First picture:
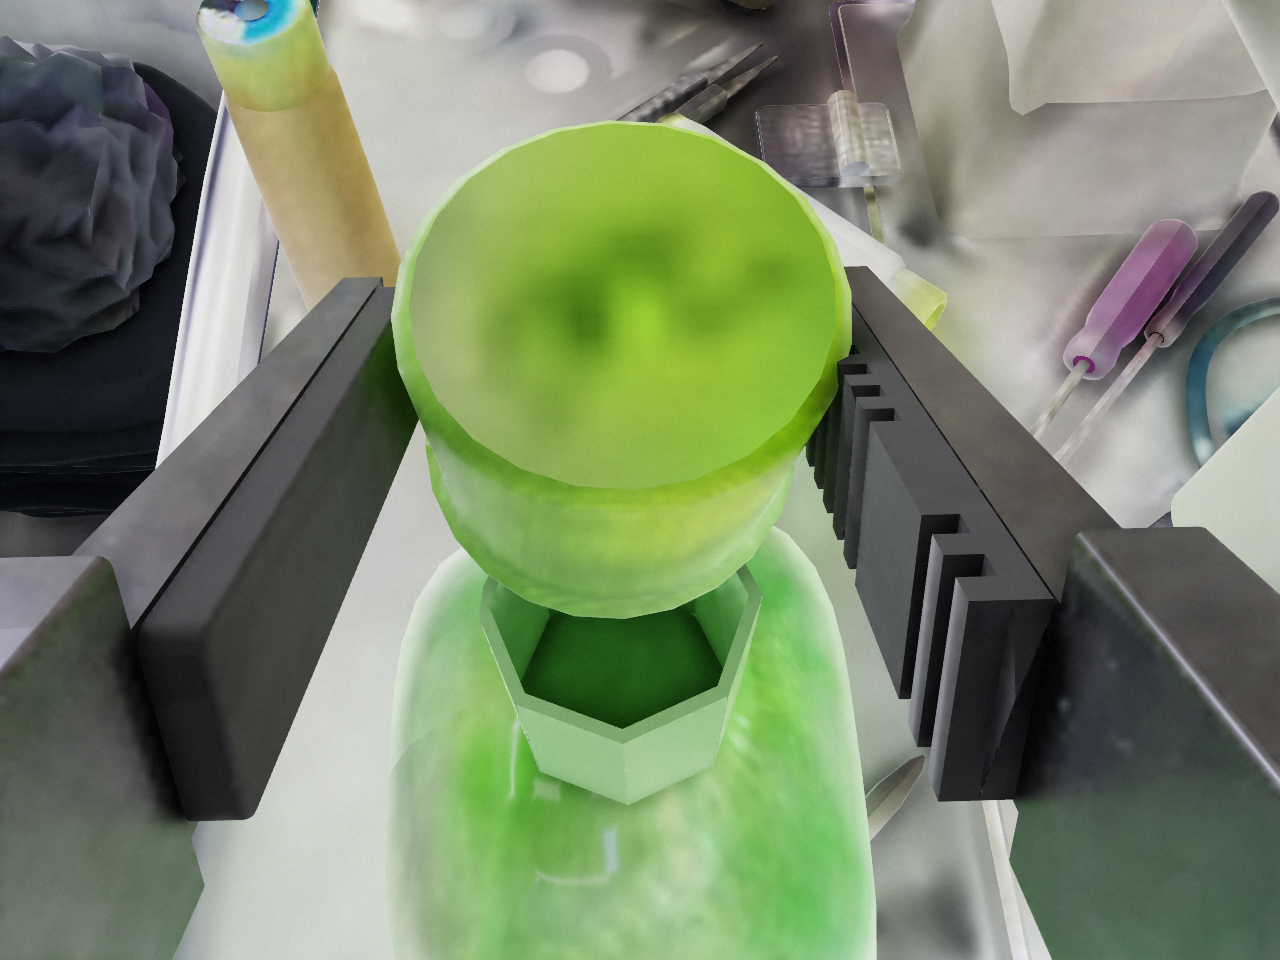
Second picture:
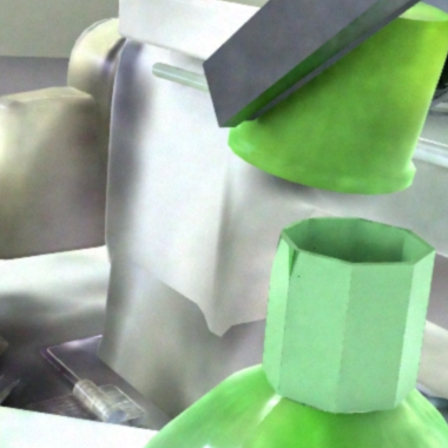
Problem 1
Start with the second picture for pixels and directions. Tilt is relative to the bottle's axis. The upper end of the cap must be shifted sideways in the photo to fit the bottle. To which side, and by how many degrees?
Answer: Left, 6°

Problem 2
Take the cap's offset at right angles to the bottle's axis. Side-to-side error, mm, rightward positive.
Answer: -8.6 mm

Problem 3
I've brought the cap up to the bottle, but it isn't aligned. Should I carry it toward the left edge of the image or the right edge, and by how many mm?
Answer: The right edge, 8.6 mm

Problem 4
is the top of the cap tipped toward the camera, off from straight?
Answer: yes

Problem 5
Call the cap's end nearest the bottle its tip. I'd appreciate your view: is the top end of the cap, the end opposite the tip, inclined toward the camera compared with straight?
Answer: Yes

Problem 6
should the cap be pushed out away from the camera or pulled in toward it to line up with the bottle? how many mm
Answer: pulled in toward the camera, 8.6 mm

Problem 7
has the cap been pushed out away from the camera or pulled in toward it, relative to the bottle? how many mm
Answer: pushed out away from the camera, 8.6 mm

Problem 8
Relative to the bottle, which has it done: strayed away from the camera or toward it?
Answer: away
